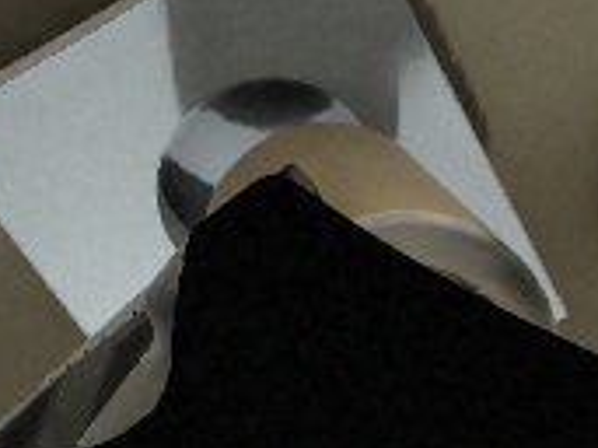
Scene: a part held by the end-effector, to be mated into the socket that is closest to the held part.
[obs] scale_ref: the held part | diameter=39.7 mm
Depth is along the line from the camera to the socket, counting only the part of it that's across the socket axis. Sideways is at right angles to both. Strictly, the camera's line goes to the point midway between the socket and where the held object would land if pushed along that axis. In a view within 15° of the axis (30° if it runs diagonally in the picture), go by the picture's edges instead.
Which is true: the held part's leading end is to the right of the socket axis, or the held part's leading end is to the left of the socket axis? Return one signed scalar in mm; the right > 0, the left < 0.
4.3

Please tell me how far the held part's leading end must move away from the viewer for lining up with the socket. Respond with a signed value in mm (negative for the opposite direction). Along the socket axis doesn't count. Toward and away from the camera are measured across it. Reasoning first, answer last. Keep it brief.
Leading end at (323, 239), socket at (269, 187)
Gap along the axis ≈ 17.8 mm
Pushed straight in, it lands at (302, 202)
Its miss has a component of 28.0 px away from the viewer
Scale that way ≈ 5.0 px/mm
Offset = 28.0 / 5.0 = 5.6 mm
So: -5.6
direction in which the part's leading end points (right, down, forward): [-0.15, -0.21, 0.97]
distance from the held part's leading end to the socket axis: 7.1 mm
